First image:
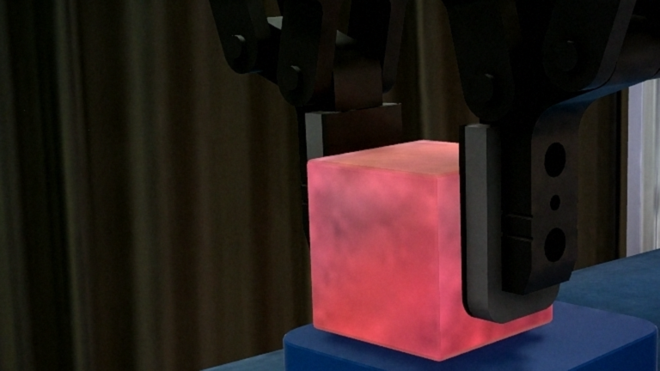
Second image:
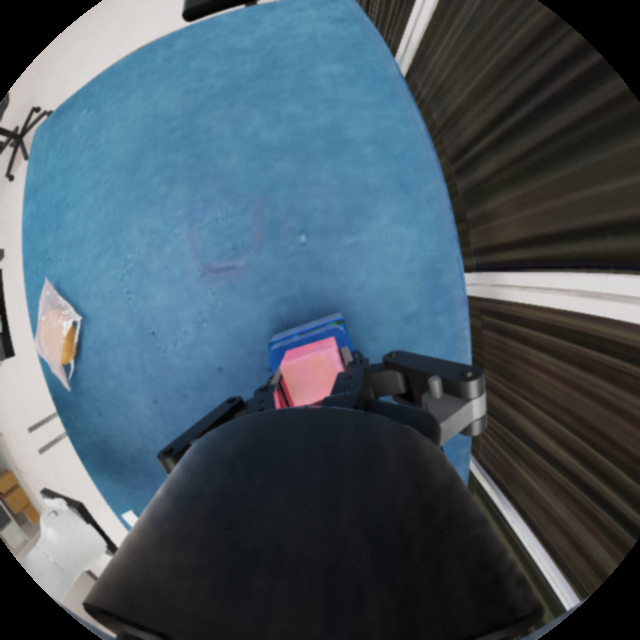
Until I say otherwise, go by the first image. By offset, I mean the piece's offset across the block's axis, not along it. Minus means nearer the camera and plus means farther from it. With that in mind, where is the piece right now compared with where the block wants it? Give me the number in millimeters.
-4.4 mm

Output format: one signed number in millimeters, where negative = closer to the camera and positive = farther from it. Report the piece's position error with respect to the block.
-4.4

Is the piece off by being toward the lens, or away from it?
Toward the lens, 4.4 mm.

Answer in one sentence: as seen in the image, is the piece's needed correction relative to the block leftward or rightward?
Its needed correction is rightward.

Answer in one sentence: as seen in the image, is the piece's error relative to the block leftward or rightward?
Its error is leftward.

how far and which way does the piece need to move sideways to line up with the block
7.7 mm right
